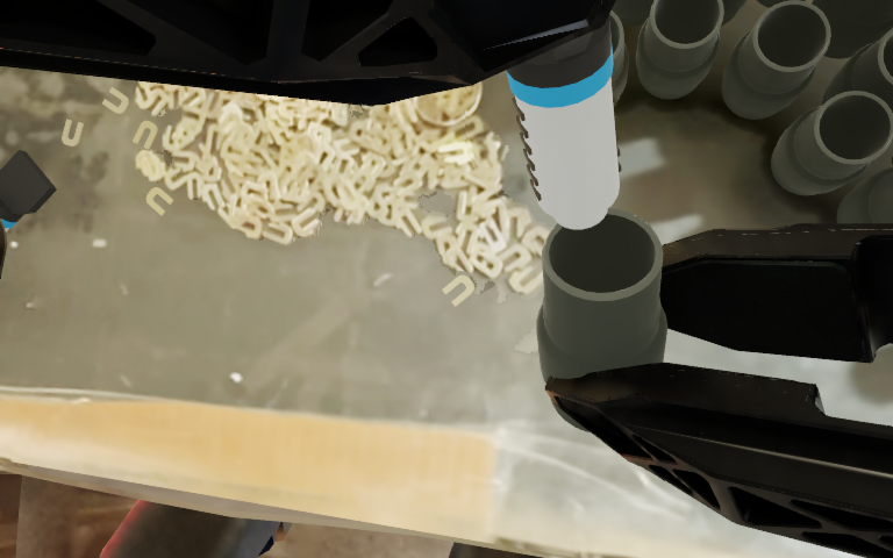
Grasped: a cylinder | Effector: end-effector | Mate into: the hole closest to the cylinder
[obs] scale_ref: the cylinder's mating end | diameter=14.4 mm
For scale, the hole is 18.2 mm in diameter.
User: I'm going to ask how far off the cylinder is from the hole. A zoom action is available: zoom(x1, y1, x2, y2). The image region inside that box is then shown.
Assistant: zoom(400, 0, 750, 350)
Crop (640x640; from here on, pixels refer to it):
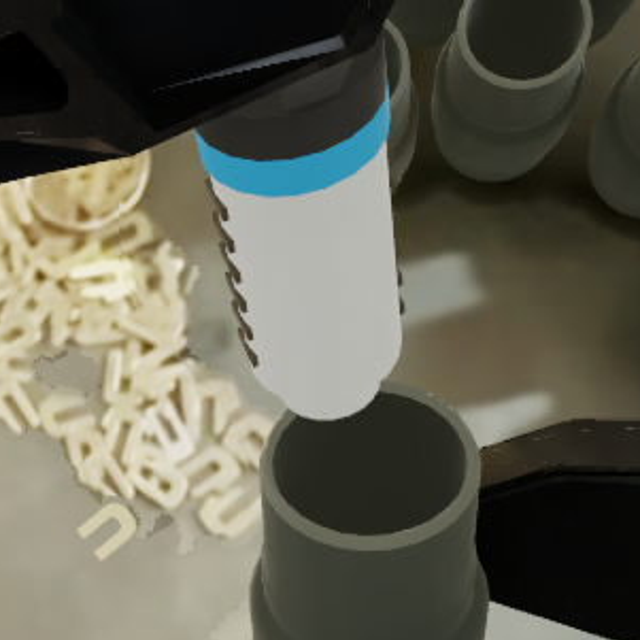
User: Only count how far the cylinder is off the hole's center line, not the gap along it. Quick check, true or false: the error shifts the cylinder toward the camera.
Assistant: False
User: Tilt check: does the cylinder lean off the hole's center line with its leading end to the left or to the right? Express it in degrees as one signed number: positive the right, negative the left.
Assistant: 4
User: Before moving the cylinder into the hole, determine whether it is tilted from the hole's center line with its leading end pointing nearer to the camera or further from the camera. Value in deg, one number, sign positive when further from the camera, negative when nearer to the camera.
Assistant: 1
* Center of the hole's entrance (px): [368, 456]
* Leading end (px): [329, 381]
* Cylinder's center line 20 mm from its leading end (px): [306, 229]
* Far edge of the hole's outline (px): [365, 385]
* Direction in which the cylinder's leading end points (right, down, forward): [0.24, 0.59, 0.77]
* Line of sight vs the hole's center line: 40 degrees
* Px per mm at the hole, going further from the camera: 8.0
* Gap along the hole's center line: 0.0018 m
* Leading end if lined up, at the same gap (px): [368, 444]
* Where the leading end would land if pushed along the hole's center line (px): [329, 394]
